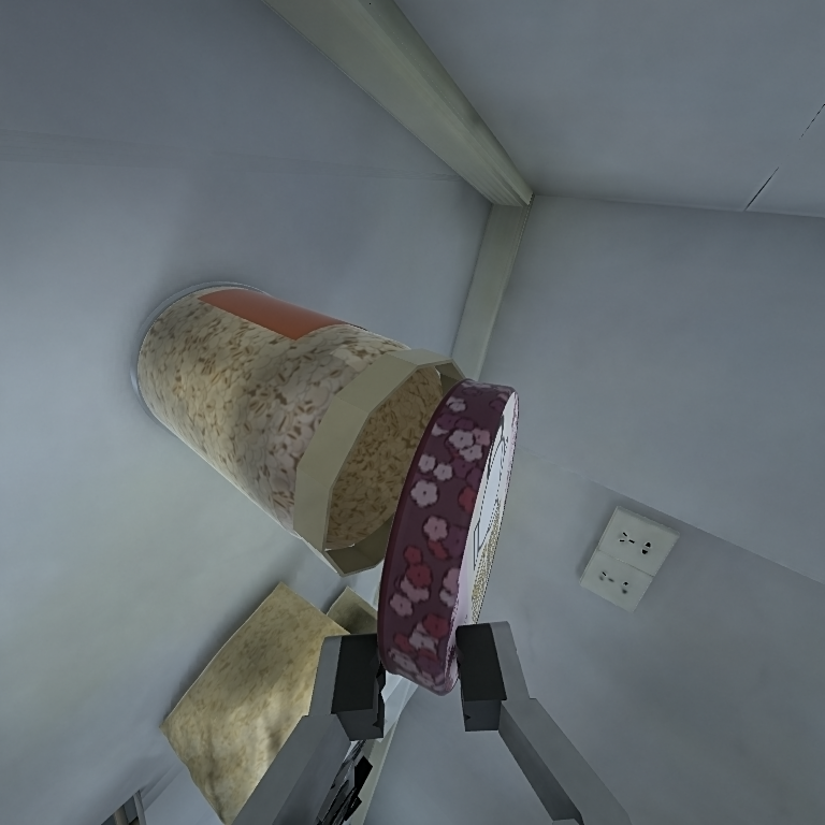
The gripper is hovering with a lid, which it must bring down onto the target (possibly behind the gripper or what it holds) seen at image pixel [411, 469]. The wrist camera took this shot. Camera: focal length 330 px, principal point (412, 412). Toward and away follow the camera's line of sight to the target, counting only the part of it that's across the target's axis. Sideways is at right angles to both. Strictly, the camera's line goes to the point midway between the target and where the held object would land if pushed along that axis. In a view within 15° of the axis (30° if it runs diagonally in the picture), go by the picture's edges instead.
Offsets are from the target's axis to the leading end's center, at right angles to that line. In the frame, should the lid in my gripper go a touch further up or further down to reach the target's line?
up
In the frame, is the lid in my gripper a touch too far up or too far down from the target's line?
down
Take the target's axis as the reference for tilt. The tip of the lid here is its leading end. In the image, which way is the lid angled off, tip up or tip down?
Tip down
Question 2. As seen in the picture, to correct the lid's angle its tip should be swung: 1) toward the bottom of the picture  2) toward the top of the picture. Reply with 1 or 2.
2
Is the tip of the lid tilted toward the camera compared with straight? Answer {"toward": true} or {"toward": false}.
{"toward": true}
